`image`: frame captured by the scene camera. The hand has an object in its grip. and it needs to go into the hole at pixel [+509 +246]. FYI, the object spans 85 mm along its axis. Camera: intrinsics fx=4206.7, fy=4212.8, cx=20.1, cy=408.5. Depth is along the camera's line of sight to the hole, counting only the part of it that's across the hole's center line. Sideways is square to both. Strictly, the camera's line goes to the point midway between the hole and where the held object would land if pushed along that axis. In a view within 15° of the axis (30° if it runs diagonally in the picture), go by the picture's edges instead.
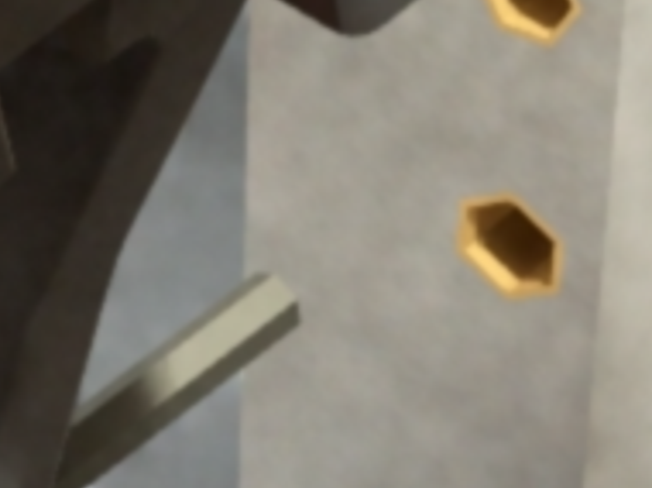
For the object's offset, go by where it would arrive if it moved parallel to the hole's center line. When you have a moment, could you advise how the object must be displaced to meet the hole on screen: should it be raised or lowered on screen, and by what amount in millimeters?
Lowered, 8.8 mm
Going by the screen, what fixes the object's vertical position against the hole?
Bring it lower
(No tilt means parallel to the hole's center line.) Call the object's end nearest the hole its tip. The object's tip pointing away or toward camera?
toward
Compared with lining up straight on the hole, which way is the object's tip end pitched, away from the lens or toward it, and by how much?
Toward the lens, 17°
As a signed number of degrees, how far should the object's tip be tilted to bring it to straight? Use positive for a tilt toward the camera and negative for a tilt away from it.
-17°
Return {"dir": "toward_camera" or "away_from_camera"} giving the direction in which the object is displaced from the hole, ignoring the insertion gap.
{"dir": "away_from_camera"}
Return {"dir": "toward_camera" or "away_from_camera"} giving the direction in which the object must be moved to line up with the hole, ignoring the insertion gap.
{"dir": "toward_camera"}
